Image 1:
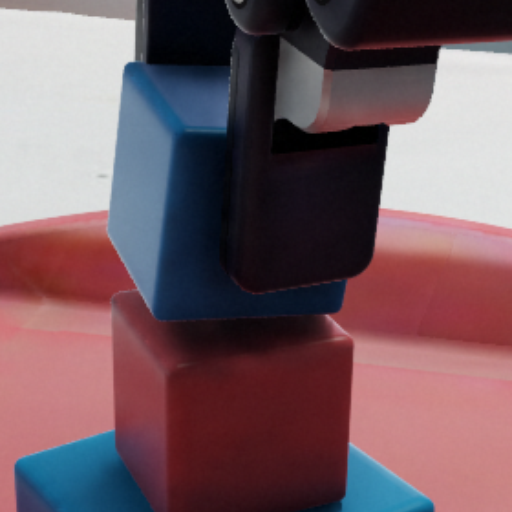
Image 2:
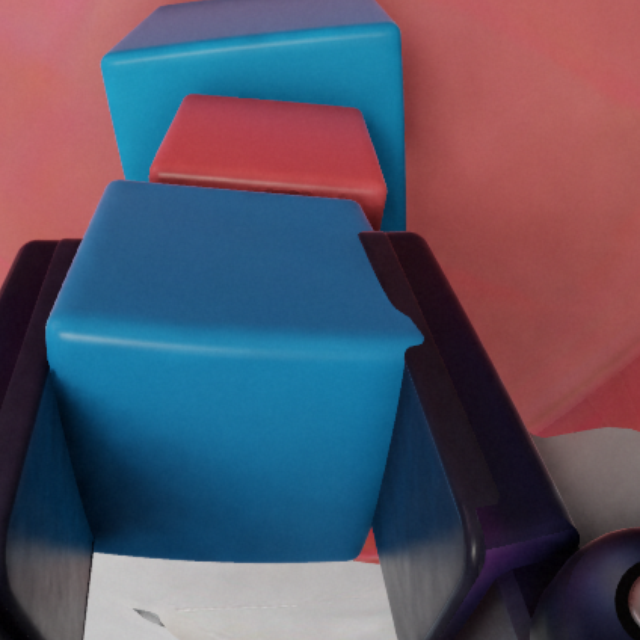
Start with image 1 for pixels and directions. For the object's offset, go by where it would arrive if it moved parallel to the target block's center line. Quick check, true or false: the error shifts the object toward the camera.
False
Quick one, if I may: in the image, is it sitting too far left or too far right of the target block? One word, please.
left
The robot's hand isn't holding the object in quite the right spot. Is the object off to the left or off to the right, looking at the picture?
It's off to the left.
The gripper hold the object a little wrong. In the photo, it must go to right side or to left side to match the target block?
Right side
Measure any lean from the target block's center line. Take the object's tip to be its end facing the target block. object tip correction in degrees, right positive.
7
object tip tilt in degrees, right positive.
-7
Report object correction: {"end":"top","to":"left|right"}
{"end":"top","to":"left"}
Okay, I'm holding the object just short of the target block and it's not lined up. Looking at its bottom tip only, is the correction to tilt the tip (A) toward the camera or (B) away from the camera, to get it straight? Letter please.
A
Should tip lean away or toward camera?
toward
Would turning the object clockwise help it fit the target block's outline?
No.
